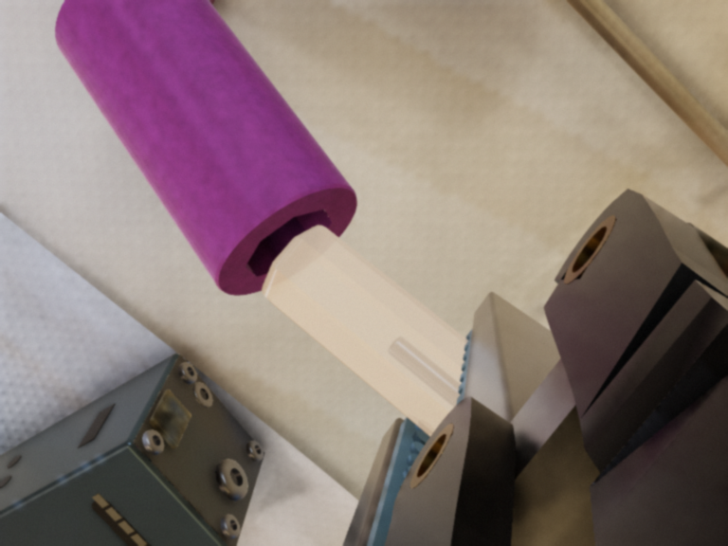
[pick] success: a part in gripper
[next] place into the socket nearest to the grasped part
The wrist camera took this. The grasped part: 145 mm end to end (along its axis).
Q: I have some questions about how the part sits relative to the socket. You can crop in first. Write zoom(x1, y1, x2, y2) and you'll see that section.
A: zoom(70, 60, 520, 510)
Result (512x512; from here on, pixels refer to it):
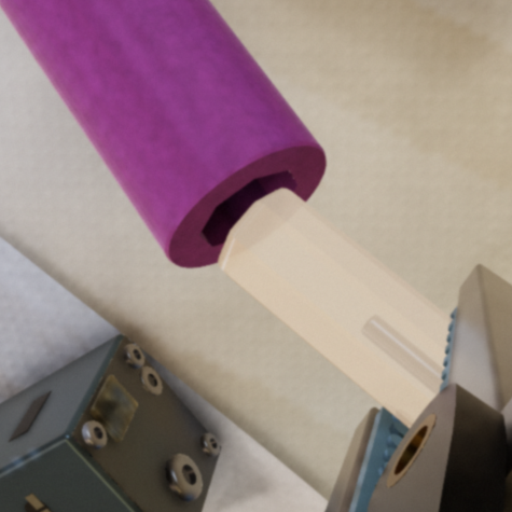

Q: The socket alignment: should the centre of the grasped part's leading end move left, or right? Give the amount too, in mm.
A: right, 1.4 mm

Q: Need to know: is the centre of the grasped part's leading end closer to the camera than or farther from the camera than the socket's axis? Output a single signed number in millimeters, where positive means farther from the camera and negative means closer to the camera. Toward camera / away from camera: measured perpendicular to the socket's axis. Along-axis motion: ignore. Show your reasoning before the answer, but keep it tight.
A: Leading end at [250, 227], socket at [249, 209]
Gap along the axis ≈ 6.6 mm
Pushed straight in, it lands at [226, 192]
Its miss has a component of 26.8 px closer to the camera
Scale that way ≈ 2.6 px/mm
Offset = 26.8 / 2.6 = 10.3 mm
=> -10.3
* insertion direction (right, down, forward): [-0.57, -0.77, 0.31]
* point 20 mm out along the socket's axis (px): [321, 310]
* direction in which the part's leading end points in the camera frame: [-0.75, -0.60, 0.25]
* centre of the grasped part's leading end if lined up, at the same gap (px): [272, 241]
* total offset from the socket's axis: 10.4 mm
